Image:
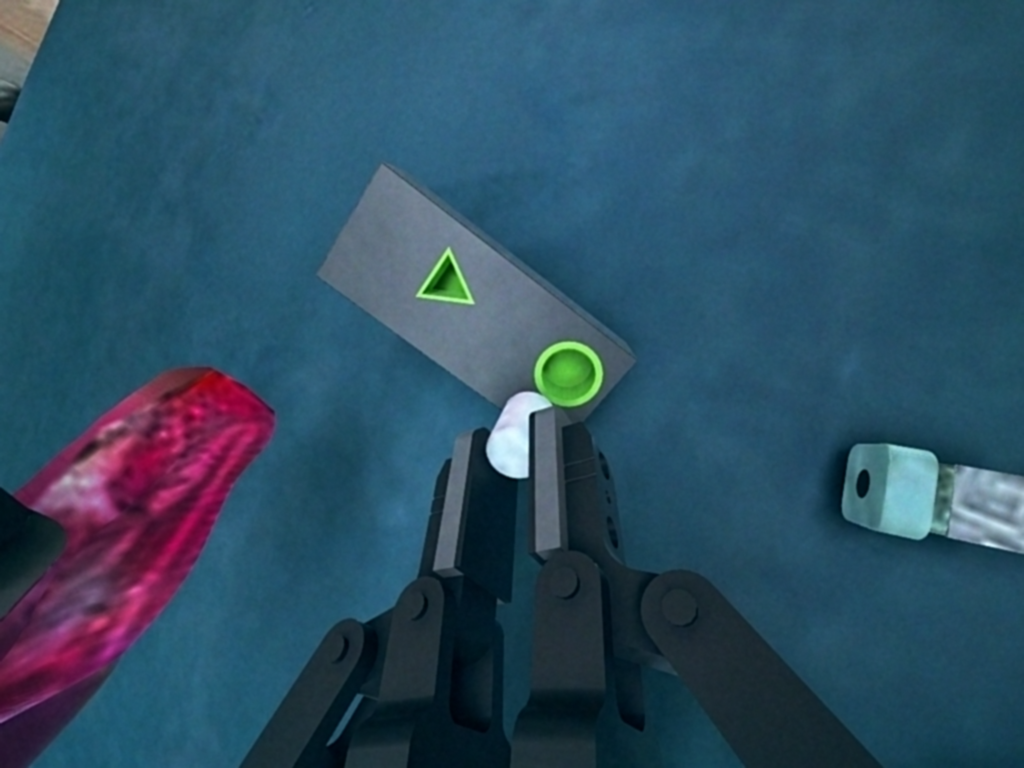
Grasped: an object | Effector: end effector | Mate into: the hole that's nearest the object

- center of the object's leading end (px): [530, 413]
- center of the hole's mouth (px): [568, 374]
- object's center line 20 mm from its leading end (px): [515, 453]
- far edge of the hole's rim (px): [567, 400]
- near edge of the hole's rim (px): [569, 348]
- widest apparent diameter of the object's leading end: 52 px
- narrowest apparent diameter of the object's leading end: 44 px
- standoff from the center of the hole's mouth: 7.5 mm
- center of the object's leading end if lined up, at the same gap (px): [569, 382]
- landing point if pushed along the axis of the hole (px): [531, 404]
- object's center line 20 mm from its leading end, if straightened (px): [527, 443]
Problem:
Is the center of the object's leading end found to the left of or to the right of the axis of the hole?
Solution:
left
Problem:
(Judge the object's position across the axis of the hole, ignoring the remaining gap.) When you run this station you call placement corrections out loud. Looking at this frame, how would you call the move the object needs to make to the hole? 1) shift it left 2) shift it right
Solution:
2
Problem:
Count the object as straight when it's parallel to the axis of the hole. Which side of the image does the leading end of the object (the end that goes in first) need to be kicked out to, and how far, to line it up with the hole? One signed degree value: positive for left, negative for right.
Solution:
9°
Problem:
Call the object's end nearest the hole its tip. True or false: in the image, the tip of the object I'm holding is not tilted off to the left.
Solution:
True
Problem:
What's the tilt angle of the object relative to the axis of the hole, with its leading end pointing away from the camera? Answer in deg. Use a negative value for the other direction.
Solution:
-9
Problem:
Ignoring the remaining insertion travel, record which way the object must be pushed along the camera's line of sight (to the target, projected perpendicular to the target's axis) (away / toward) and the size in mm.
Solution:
Toward, 9.3 mm
